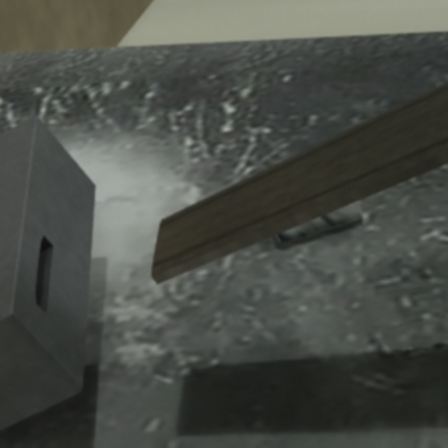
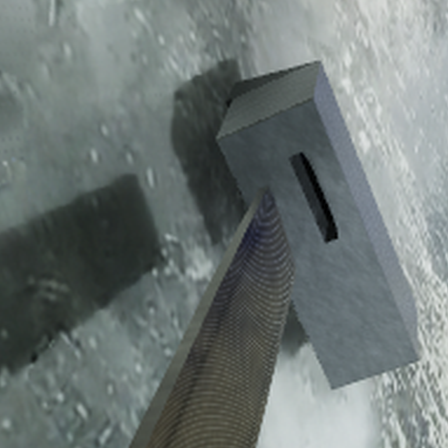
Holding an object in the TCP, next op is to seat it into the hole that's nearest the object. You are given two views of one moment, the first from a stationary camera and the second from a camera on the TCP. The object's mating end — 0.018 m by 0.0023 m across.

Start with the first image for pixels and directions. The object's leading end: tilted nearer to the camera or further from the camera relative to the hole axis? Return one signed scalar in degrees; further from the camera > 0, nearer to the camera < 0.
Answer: 2
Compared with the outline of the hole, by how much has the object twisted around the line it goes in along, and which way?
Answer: Clockwise, 6°.
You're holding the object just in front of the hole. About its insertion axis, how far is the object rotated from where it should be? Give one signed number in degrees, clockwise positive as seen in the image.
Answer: +6°
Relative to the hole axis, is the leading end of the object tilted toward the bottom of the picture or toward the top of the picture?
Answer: Up
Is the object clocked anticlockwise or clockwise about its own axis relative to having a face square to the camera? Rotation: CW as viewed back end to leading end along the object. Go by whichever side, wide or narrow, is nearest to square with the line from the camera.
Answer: Anticlockwise
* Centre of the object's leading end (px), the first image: (158, 250)
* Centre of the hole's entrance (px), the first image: (43, 272)
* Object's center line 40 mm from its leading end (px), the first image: (369, 153)
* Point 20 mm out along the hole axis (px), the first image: (136, 224)
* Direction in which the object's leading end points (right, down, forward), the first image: [-0.81, 0.40, 0.44]
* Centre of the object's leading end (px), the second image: (279, 231)
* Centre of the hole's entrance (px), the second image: (315, 198)
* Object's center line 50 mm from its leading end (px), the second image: (240, 349)
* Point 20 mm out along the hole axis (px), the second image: (309, 237)
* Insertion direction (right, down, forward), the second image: [0.10, -0.59, 0.80]
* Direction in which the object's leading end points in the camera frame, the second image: [0.13, -0.55, 0.82]
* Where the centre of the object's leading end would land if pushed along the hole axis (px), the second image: (288, 189)
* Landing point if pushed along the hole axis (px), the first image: (57, 301)
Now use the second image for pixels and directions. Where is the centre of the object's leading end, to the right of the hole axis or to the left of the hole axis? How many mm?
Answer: Left, 5.7 mm
